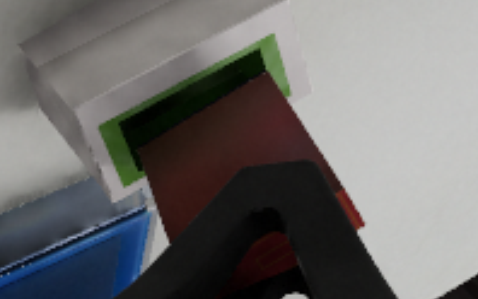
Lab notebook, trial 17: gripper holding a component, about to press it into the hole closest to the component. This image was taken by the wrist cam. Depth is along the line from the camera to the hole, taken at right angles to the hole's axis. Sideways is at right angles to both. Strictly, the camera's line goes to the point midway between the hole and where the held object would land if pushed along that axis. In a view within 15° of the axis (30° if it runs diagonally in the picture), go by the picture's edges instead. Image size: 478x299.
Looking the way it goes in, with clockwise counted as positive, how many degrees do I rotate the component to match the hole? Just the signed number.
+12

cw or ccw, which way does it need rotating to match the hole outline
cw

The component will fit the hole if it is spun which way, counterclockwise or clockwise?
clockwise

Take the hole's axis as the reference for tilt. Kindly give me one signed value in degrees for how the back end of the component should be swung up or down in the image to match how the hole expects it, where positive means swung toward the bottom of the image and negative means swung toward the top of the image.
-12°

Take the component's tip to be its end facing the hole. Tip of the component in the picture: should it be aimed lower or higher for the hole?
lower

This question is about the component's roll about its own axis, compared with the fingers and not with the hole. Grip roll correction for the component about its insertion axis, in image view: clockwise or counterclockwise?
clockwise

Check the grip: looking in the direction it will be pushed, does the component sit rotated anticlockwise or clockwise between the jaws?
It sits rotated anticlockwise between the jaws.

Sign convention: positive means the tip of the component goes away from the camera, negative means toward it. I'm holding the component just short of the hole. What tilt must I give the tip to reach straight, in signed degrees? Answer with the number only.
-4

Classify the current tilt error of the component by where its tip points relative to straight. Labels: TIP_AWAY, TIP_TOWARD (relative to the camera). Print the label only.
TIP_AWAY

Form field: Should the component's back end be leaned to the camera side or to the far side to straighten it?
The back end should be leaned 4° to the far side.
